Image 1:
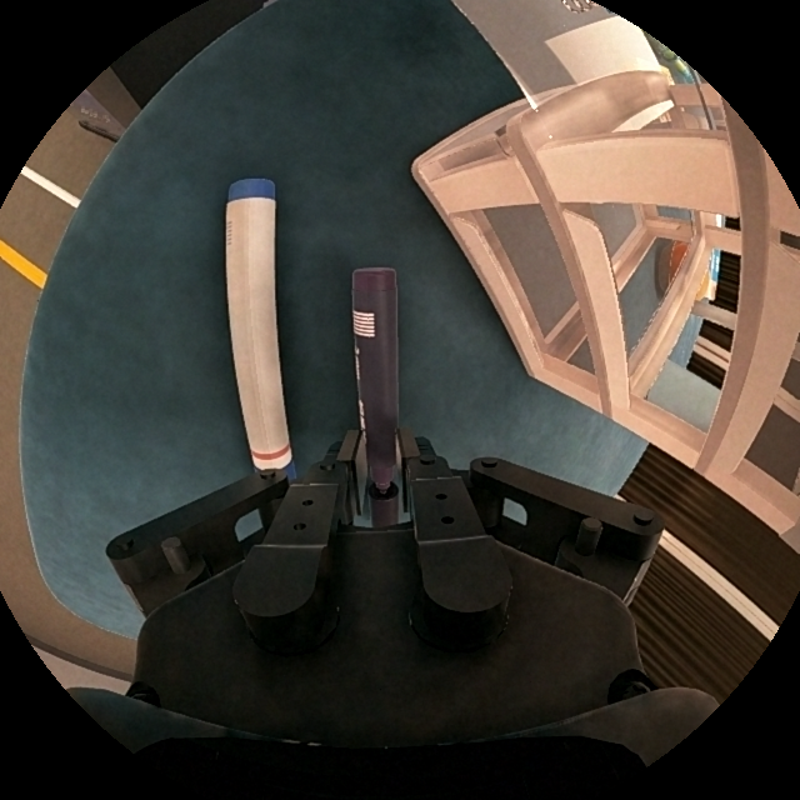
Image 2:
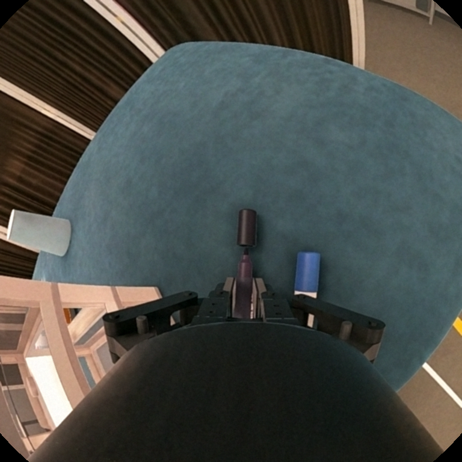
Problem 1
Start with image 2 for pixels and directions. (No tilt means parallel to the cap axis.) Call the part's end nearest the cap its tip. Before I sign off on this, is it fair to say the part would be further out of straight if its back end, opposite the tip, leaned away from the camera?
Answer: No

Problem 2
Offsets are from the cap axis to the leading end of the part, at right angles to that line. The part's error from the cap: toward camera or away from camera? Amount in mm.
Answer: Toward camera, 5 mm.

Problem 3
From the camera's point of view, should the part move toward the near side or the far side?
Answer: Toward the far side.
